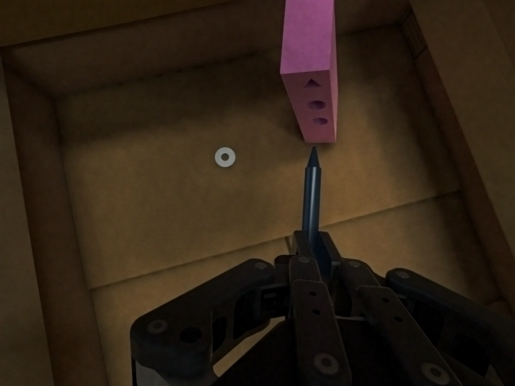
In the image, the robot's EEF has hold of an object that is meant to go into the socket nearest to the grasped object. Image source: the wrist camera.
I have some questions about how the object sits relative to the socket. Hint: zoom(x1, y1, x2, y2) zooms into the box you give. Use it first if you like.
zoom(220, 90, 390, 260)
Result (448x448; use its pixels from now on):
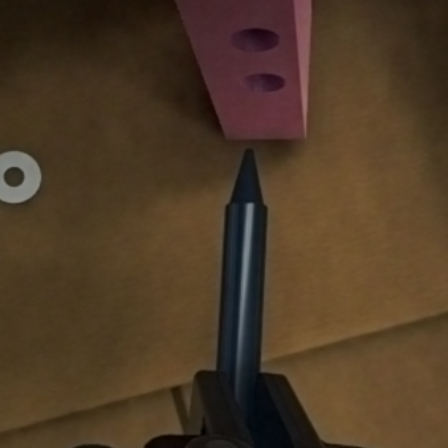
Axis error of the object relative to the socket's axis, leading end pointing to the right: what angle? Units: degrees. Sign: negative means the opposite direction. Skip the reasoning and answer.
-0.4
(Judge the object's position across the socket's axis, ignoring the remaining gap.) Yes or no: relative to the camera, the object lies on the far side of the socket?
No
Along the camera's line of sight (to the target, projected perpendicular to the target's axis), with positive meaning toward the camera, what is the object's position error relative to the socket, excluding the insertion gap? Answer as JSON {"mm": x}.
{"mm": 4.4}
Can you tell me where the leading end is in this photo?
(249, 149)
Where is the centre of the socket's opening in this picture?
(254, 40)
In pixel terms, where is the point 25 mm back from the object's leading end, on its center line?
(244, 251)
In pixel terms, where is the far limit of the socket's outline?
(254, 52)
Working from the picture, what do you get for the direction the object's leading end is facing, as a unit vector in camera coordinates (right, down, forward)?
[0.08, -0.98, 0.17]
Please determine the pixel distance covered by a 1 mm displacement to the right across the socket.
4.1
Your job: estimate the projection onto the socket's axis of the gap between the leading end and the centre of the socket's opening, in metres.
0.0299 m
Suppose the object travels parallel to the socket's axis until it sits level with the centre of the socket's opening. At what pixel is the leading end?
(256, 32)
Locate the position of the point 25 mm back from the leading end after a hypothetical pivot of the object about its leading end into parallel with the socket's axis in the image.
(243, 251)
